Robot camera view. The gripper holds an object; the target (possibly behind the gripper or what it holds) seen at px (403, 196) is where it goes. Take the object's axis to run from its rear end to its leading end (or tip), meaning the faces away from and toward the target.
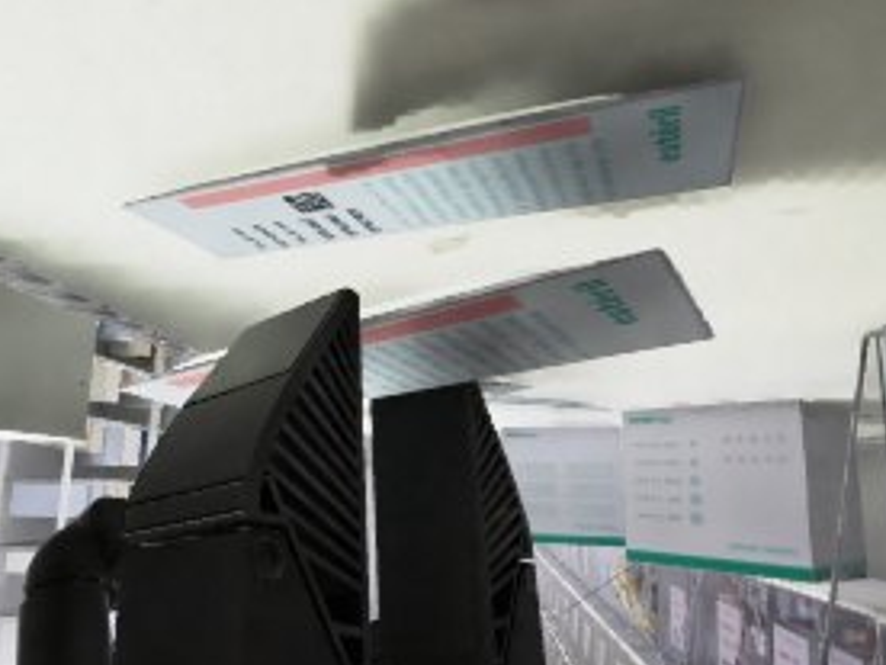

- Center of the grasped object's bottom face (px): [370, 332]
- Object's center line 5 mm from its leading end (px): [369, 354]
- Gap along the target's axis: 28.4 mm
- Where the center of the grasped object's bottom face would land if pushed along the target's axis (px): [374, 205]

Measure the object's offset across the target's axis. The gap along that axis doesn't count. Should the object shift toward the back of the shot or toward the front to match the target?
Toward the front

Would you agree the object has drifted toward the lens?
No

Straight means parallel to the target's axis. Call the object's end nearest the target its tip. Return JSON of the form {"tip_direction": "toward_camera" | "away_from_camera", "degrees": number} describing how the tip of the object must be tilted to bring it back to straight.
{"tip_direction": "toward_camera", "degrees": 9}

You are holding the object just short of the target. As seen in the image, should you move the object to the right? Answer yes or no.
Yes

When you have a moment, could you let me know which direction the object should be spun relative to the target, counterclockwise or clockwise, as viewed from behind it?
Clockwise
